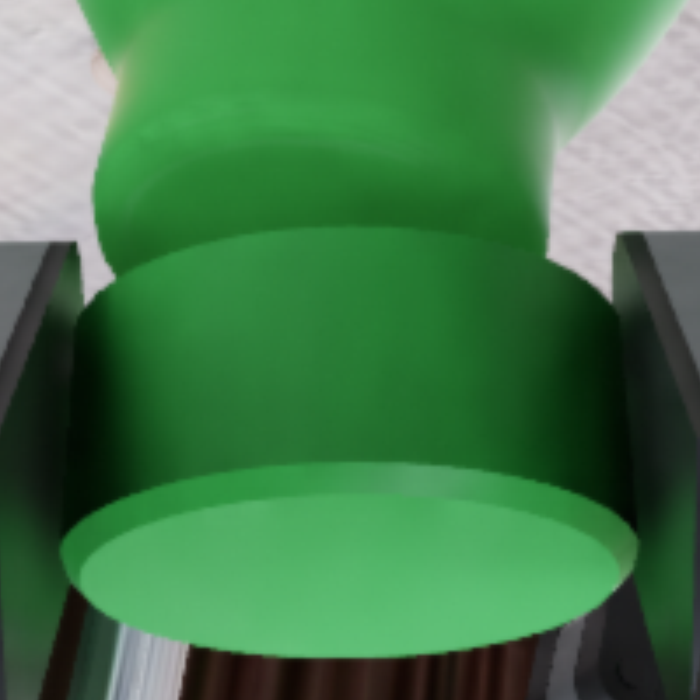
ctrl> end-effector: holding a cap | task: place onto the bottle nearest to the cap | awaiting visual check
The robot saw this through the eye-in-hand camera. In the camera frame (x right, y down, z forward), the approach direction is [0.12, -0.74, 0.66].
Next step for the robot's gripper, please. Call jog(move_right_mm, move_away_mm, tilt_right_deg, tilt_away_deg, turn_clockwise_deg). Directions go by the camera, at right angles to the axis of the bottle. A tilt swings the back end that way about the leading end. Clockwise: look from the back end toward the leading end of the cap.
jog(-3.5, -4.1, -8, -8, 0)
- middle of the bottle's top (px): [313, 257]
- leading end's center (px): [348, 346]
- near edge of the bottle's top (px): [333, 121]
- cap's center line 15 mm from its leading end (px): [349, 548]
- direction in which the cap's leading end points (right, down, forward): [-0.01, -0.84, 0.55]
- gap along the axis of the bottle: 4 mm
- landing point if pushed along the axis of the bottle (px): [355, 295]
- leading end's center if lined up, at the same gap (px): [305, 309]
